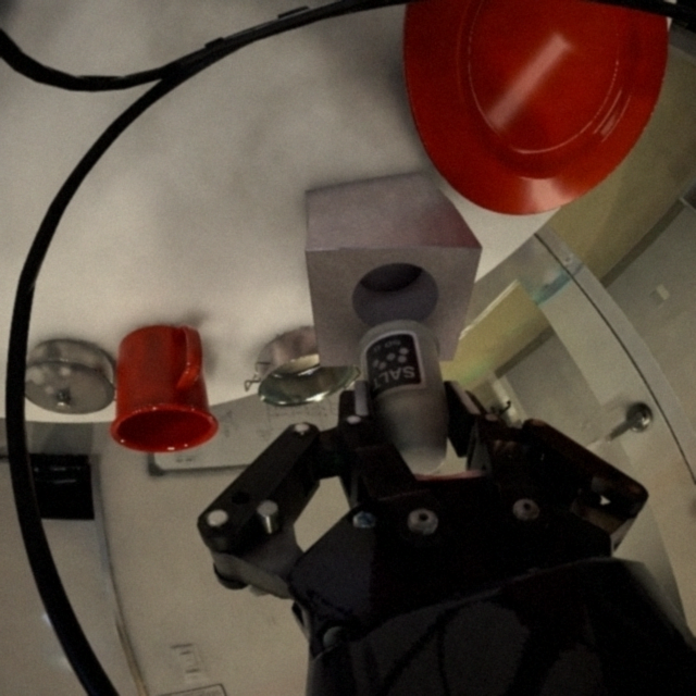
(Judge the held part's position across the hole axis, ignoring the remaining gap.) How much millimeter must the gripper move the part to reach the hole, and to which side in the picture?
4.1 mm to the right
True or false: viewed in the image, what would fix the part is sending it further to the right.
True
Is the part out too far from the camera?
Yes
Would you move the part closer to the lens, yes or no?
Yes
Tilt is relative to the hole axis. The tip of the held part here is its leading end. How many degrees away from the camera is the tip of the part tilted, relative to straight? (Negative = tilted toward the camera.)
5°
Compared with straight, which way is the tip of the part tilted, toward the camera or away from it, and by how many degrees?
Away from the camera, 5°
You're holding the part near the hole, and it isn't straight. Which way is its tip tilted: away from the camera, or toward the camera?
away
